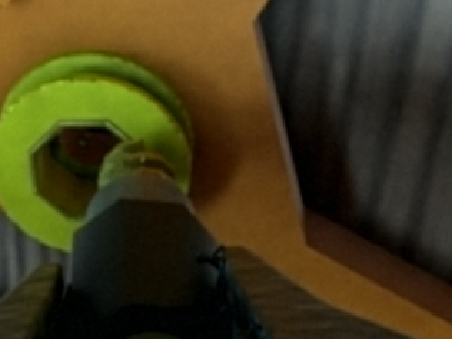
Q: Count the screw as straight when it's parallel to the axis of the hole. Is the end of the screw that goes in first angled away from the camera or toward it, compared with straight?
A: away
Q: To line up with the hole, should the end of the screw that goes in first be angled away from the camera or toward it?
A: toward
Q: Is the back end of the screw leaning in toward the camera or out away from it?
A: toward
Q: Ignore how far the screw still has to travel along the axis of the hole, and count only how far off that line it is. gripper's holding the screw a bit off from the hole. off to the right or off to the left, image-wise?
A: to the right
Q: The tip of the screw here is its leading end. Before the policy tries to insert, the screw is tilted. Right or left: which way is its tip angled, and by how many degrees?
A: Left, 6 degrees
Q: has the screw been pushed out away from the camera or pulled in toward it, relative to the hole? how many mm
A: pulled in toward the camera, 6.0 mm
